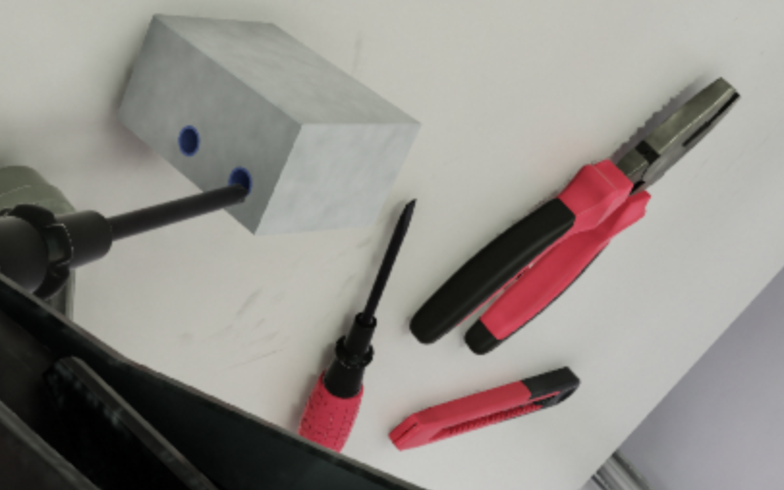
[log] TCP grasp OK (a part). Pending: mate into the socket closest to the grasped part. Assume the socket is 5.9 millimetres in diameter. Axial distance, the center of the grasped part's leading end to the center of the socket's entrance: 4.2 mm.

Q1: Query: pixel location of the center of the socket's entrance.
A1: (240,182)
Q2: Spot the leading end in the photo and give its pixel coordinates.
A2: (246,191)
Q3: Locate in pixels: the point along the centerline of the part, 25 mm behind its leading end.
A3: (196,205)
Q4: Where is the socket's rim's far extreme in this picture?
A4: (230,183)
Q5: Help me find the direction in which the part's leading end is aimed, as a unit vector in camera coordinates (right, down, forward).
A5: [0.49, -0.15, 0.86]
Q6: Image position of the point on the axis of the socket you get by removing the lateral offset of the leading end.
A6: (227,183)
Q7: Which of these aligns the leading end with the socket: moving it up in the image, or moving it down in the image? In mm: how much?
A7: 2.0 mm up
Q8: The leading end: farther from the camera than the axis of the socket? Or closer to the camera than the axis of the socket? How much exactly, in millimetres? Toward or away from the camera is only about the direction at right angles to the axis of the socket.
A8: 5.6 mm closer
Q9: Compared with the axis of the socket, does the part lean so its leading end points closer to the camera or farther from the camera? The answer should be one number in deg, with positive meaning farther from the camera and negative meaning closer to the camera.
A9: 19
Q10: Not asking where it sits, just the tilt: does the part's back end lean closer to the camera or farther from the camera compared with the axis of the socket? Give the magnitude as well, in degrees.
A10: 19° closer
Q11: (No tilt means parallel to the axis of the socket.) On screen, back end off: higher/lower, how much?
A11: Lower, 5°
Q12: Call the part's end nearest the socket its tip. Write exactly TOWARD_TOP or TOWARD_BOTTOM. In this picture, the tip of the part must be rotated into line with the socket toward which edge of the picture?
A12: TOWARD_BOTTOM
